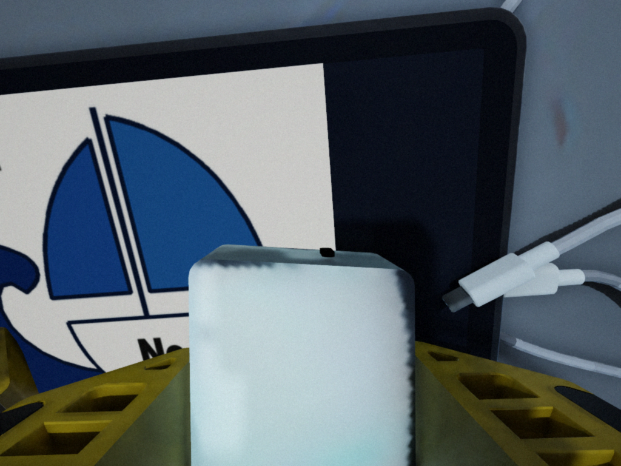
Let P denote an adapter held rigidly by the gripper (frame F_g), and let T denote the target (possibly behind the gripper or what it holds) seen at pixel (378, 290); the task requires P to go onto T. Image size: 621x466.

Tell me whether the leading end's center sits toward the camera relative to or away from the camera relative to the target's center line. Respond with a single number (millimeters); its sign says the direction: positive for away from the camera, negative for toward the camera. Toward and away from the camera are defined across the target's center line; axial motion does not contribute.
1.5
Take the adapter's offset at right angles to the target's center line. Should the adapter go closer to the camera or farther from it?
Closer
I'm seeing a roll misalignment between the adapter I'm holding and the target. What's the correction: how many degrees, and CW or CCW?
6.8° CCW
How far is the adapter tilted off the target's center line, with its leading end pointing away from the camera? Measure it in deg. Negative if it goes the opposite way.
11.0
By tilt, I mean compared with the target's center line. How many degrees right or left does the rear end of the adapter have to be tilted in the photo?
6.2° left.
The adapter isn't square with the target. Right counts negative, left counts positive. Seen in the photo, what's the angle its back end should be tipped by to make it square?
6.2°
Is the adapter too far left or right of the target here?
left
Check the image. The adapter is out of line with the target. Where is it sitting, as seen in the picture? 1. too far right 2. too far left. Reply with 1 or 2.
2
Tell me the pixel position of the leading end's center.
x=302, y=337
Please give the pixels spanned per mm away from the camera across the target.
2.6
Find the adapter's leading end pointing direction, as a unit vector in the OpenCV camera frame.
[-0.07, -0.10, 0.99]
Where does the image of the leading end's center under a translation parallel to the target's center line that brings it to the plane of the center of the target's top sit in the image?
x=303, y=306
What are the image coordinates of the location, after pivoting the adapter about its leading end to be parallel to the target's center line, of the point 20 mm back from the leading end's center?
x=300, y=386
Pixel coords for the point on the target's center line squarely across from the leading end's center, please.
x=390, y=319
